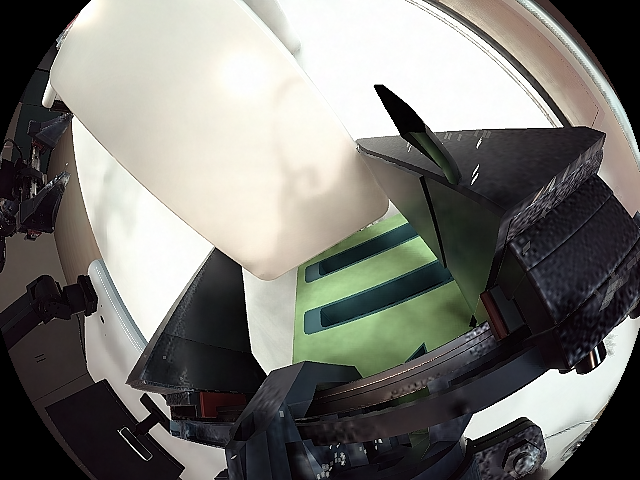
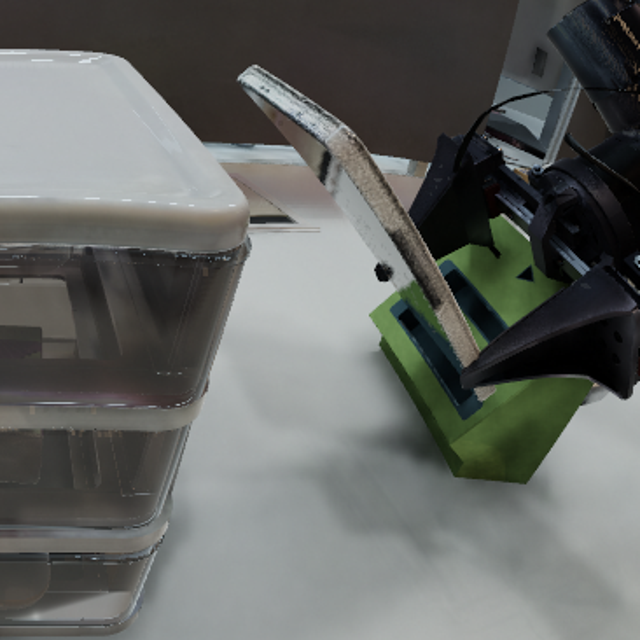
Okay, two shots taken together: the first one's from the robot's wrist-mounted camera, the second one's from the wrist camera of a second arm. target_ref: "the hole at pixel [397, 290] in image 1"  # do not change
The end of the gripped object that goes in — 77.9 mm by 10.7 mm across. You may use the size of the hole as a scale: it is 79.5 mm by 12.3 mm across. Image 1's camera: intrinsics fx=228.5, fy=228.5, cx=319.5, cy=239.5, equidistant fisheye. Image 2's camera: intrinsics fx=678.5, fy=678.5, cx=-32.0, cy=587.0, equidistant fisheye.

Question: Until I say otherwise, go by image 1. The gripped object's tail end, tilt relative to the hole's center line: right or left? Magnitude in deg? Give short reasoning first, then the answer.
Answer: Leading end at (324, 245)
50 mm back along its center line: (253, 173)
If it were straight, that would be at (267, 160)
The difference has a component of 16.7 px left
At about 2.46 px/mm, that's 16.7 / 2.46 = 6.8 mm
Its tail end leans asin(6.8 / 50) = 8° that way, so its leading end points right
So: left, 8°
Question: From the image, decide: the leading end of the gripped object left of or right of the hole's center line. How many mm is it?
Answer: left, 19.3 mm
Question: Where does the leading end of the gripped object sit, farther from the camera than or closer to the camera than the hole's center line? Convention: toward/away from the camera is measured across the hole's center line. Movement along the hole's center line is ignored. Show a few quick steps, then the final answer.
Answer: Image 1: leading end at (324, 245), hole at (397, 290)
Image 2: leading end at (450, 346), hole at (480, 313)
Let g be the gap along the axis, d the offset away from image 1's camera, and s the offset to the right in image 1
s ≈ -19.3 mm
In image 1 it looks 34.6 mm out along the axis: 0.61 g + 0.78 d + 0.12 s = 34.6
In image 2 it looks -4.5 mm out along the axis: 0.69 g - 0.2 d + 0.7 s = -4.5
Solving: g = 21.8 mm, d = 30.3 mm
So: farther
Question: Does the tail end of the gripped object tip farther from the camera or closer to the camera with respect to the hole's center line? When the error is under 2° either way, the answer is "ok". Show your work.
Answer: If it were straight, the gripped object would be seen about 57° from end-on
It's seen about 52° from end-on
Its tail end leans 57 - 52 = 5° closer to the camera, so its leading end points farther from the camera
So: closer
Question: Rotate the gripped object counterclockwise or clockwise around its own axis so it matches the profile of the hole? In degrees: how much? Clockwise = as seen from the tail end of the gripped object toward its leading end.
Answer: clockwise, 2°
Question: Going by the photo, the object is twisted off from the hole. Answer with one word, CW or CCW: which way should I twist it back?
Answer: CW
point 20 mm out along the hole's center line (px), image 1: (384, 262)
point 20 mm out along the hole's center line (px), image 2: (465, 291)
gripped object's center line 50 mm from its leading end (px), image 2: (417, 286)
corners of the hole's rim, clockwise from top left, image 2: (439, 280), (454, 267), (526, 353), (508, 367)
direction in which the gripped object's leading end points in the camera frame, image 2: [0.79, 0.27, 0.55]
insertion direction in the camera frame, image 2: [0.86, 0.31, 0.41]
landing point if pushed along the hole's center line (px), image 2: (468, 370)
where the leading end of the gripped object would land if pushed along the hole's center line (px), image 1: (342, 272)
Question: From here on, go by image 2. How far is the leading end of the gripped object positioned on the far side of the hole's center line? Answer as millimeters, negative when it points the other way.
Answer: -25.6
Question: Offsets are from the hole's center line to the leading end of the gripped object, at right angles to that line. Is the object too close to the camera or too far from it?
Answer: Too close
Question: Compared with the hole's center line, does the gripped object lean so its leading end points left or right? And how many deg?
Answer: left, 7°
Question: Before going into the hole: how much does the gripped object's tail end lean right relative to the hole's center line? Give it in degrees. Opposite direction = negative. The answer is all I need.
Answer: +7
